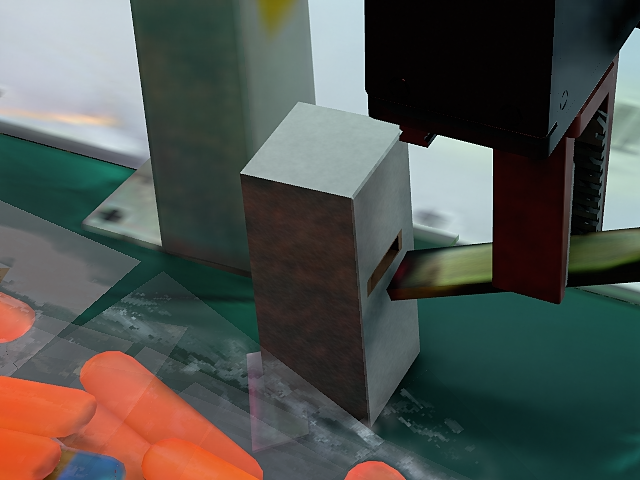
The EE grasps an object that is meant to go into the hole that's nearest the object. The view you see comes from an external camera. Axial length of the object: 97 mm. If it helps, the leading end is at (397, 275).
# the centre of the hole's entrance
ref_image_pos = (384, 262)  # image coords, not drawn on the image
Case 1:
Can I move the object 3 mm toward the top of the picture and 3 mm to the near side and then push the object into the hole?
Not yet. Swing the object's rear end 16° toward the bottom of the picture and 14° to the far side, pivoting on its leading end. Then make that move, and guide it straight in.

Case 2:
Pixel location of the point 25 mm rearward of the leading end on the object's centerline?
(473, 268)

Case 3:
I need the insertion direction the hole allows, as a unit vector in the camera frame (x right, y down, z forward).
[-0.90, -0.21, 0.38]

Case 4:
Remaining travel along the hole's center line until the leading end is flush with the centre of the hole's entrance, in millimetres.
4 mm

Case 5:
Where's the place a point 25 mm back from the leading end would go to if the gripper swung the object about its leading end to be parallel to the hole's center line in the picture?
(479, 295)

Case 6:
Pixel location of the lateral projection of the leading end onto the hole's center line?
(396, 265)

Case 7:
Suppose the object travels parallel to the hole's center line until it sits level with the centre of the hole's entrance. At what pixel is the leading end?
(385, 273)

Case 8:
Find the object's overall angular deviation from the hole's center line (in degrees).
21°
